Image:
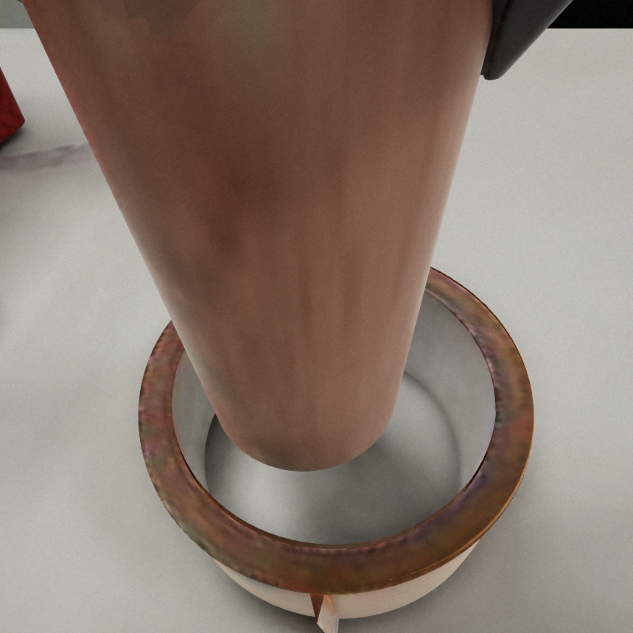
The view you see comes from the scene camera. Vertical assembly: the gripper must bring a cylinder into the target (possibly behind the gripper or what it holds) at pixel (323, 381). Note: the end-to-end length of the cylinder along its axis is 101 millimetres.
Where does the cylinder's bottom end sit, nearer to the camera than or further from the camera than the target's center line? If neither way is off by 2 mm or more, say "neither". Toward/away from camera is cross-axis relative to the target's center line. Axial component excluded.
Nearer
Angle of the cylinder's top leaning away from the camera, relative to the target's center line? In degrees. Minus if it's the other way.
-1
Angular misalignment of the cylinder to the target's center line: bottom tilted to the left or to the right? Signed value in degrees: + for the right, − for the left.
0
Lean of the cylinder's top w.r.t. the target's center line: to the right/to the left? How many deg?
0°
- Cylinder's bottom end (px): [302, 384]
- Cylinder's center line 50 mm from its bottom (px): [283, 216]
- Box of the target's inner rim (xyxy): [173, 267, 496, 549]
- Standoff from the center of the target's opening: 3.2 mm
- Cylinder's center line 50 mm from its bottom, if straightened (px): [286, 212]
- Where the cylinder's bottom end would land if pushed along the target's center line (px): [303, 391]
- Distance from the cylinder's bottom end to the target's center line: 5.6 mm
